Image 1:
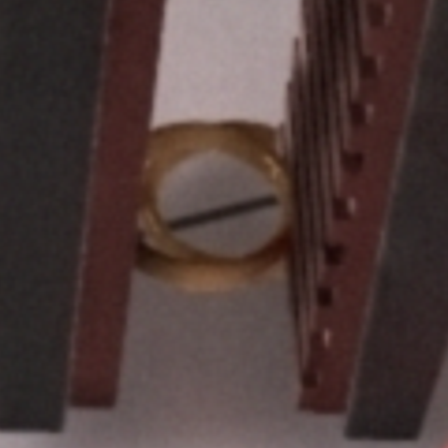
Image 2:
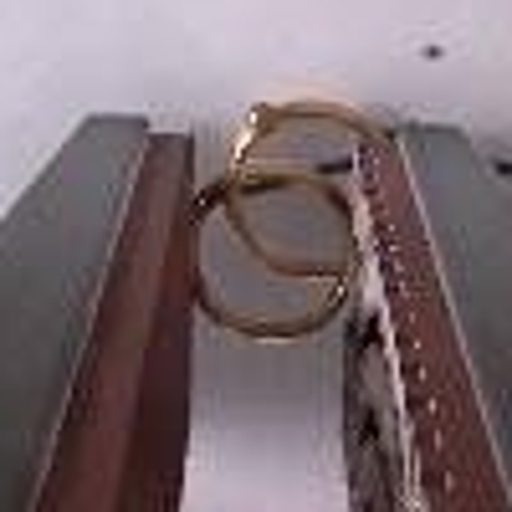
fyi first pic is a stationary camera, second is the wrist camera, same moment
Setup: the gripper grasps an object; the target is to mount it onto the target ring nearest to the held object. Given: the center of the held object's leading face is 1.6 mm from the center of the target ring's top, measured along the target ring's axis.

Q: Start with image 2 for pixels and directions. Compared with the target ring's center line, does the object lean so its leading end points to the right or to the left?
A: left
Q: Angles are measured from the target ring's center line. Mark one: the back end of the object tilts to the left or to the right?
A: right
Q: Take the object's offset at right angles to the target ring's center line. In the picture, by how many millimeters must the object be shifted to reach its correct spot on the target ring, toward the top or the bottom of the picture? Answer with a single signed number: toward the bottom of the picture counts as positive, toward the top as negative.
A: -3.6 mm
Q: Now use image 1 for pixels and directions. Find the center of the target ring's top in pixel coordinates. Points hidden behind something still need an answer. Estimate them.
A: [233, 186]
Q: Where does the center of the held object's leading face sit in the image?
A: [204, 215]
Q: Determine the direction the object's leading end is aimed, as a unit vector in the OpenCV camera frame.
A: [-0.06, 0.66, 0.75]
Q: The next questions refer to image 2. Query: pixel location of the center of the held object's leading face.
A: [276, 245]
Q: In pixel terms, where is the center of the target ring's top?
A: [308, 189]
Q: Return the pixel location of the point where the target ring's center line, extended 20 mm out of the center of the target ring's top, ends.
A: [293, 265]
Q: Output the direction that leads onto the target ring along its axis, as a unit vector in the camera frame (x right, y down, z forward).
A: [0.05, -0.39, 0.92]
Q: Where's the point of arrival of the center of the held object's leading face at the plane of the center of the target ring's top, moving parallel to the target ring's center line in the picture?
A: [277, 239]
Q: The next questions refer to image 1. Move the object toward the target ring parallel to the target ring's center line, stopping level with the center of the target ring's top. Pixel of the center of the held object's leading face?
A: [203, 231]
